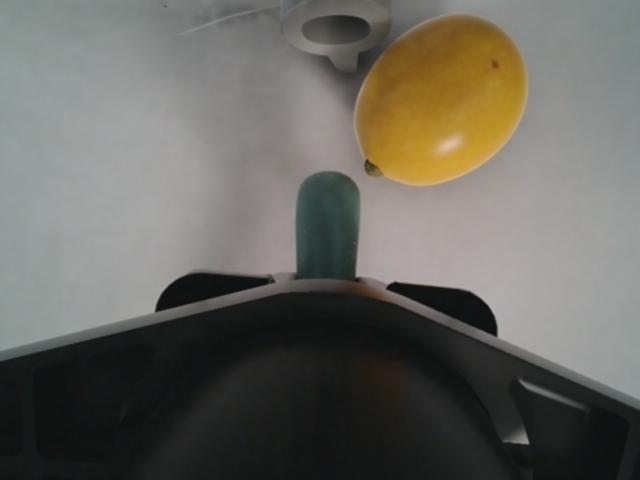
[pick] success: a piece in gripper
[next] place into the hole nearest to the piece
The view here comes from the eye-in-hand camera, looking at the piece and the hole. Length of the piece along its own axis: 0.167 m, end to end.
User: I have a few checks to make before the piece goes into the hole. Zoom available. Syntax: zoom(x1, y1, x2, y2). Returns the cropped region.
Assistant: zoom(190, 0, 570, 380)
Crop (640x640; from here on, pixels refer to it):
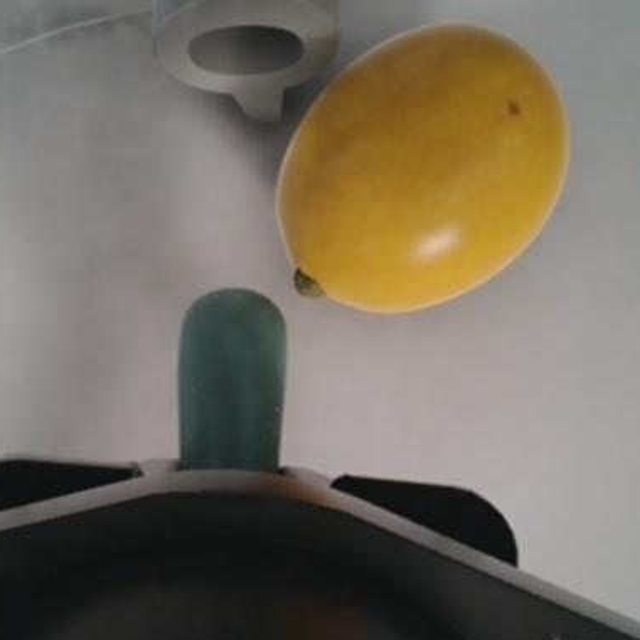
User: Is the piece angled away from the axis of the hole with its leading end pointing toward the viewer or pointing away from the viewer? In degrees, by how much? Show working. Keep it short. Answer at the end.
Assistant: If it were straight, the piece would be seen about 81° from end-on
It's seen about 78° from end-on
Its tail end leans 81 - 78 = 3° toward the viewer, so its leading end points away from the viewer
Answer: 3° away
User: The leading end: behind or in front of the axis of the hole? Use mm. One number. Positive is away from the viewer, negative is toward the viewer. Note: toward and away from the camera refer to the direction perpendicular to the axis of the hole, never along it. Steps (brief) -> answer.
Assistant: Leading end at (236, 289), hole at (246, 51)
Gap along the axis ≈ 51.5 mm
Pushed straight in, it lands at (236, 57)
Its miss has a component of 5.5 px away from the viewer
Scale that way ≈ 2.37 px/mm
Offset = 5.5 / 2.37 = 2.3 mm
Answer: +2.3
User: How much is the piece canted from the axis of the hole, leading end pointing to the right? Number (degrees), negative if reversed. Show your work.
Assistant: Leading end at (236, 289)
30 mm back along its center line: (228, 421)
If it were straight, that would be at (236, 421)
The difference has a component of 8.2 px to the left
At about 4.43 px/mm, that's 8.2 / 4.43 = 1.9 mm
Its tail end leans asin(1.9 / 30) = 4° that way, so its leading end points to the right
Answer: +4
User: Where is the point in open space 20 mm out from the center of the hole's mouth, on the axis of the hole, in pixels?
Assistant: (246, 143)
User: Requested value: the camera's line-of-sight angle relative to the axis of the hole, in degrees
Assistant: 63
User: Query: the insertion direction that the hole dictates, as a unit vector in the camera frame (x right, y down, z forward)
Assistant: [0.00, -1.00, -0.03]
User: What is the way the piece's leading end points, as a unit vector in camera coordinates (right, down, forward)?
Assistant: [0.06, -1.00, 0.03]
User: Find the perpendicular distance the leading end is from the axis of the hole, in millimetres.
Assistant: 3.1
